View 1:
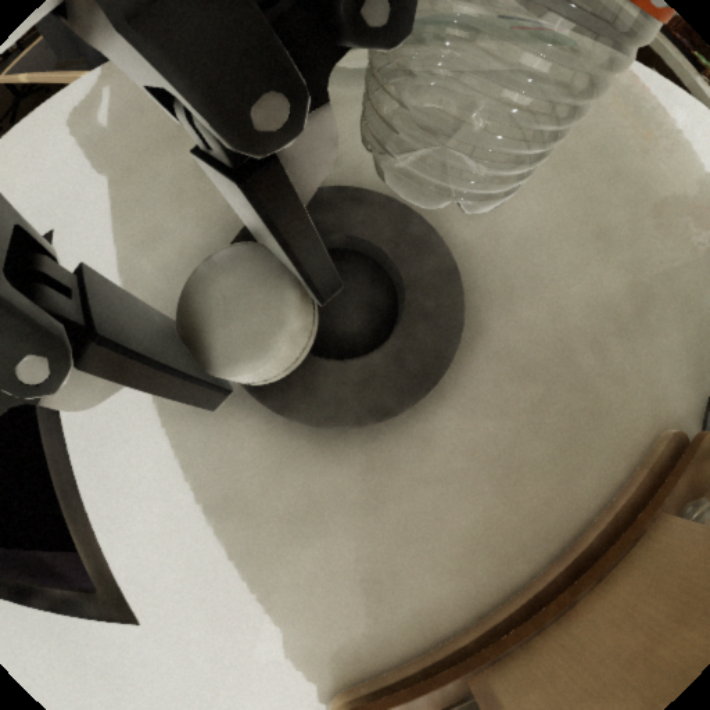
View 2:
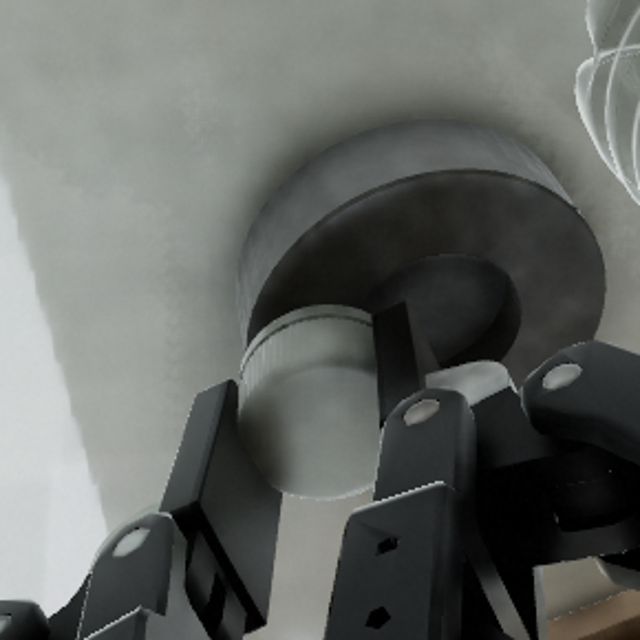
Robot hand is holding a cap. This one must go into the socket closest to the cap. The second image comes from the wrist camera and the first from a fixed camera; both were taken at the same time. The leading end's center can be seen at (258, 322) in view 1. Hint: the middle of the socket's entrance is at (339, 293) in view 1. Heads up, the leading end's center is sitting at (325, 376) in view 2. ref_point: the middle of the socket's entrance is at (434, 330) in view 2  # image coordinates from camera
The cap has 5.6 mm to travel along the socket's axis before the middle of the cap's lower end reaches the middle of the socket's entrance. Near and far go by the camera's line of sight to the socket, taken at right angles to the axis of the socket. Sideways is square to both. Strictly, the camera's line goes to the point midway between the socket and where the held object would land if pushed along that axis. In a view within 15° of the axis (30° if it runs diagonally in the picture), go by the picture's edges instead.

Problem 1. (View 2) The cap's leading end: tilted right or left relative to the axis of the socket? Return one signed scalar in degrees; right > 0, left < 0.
7

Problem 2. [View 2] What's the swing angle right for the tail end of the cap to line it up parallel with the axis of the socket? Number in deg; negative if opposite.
7

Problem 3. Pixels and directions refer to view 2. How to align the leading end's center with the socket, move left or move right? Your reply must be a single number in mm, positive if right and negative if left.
21.5

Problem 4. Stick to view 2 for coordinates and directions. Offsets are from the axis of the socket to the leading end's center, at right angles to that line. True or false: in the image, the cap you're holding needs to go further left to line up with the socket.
False

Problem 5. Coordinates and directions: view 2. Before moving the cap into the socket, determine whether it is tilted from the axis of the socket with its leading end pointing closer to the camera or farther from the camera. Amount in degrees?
farther, 9°

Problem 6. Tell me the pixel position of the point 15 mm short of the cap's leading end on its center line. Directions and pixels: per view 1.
(229, 303)

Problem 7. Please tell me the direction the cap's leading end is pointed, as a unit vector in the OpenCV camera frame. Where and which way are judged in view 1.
[0.11, 0.17, 0.98]

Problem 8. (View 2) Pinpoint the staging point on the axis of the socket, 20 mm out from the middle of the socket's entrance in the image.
(466, 408)

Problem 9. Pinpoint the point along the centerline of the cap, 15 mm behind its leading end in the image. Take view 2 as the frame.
(328, 434)

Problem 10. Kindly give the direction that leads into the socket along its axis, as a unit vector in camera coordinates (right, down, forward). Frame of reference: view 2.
[-0.24, -0.44, 0.87]

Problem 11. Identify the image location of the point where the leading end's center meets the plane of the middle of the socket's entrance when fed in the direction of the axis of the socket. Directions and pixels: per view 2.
(319, 355)

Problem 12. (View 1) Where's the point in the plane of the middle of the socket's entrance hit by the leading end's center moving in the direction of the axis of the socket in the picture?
(262, 326)

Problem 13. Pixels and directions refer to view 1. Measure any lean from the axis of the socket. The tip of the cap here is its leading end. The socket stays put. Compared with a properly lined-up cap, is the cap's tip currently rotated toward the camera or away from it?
The tip is rotated 7° toward the camera.
